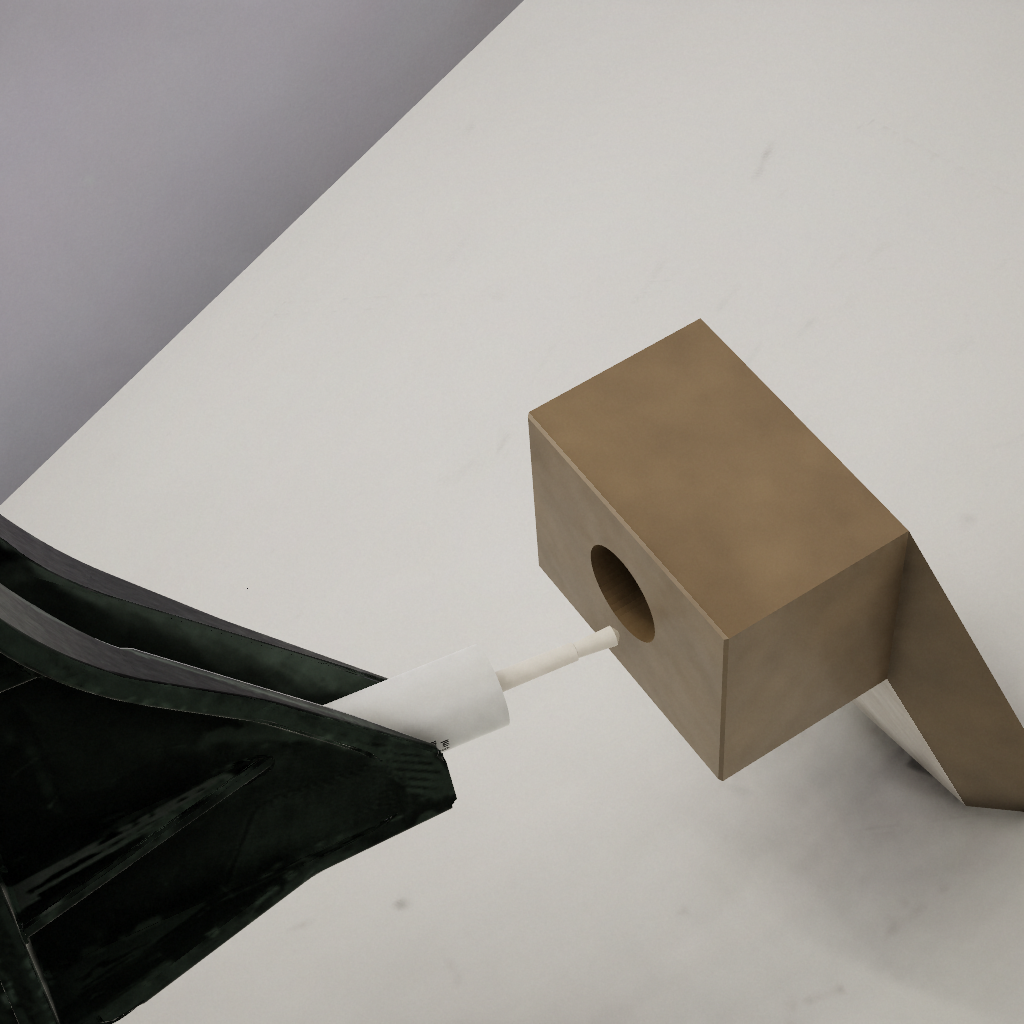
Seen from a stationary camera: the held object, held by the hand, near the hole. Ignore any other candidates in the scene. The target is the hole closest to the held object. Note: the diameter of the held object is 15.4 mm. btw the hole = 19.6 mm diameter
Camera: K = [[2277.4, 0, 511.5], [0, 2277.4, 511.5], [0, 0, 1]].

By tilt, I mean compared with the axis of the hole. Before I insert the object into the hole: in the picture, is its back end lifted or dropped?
Lifted
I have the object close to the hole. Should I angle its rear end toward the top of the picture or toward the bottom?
Bottom
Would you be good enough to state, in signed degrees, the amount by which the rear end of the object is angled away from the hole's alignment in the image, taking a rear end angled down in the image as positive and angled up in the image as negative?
-8°
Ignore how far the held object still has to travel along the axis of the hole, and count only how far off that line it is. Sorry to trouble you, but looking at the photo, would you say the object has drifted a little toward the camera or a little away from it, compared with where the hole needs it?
away
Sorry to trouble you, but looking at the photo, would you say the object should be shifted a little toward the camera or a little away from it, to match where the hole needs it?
toward
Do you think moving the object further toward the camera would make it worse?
No
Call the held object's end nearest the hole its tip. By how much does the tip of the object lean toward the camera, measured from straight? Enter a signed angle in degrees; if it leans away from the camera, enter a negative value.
4°
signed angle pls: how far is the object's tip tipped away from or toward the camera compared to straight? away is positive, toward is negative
-4°
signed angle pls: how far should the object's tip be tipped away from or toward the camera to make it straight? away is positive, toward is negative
+4°
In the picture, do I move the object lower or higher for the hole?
Move it higher in the picture.
